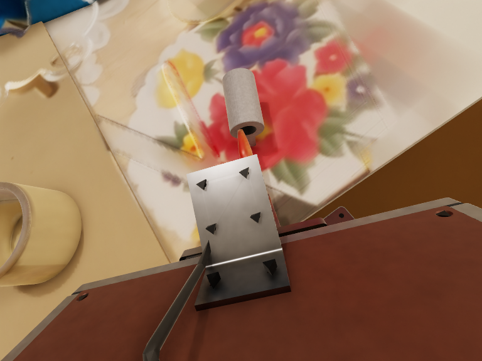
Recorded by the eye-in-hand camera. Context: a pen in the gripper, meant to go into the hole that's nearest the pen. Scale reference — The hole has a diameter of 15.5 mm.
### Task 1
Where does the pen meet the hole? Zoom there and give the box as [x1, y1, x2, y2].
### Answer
[180, 80, 280, 180]
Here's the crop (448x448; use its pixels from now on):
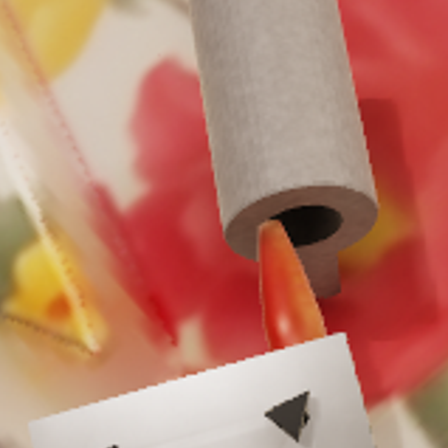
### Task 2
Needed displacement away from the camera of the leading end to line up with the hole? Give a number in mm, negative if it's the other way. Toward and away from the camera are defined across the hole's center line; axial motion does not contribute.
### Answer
5
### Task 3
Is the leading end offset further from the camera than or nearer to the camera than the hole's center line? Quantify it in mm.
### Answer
nearer, 5 mm
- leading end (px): [269, 226]
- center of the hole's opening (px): [301, 226]
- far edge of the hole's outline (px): [304, 246]
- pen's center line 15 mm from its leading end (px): [287, 299]
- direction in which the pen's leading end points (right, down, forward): [-0.22, -0.94, 0.27]
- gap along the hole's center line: 1 mm
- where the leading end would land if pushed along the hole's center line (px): [268, 220]
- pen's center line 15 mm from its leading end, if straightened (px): [282, 299]
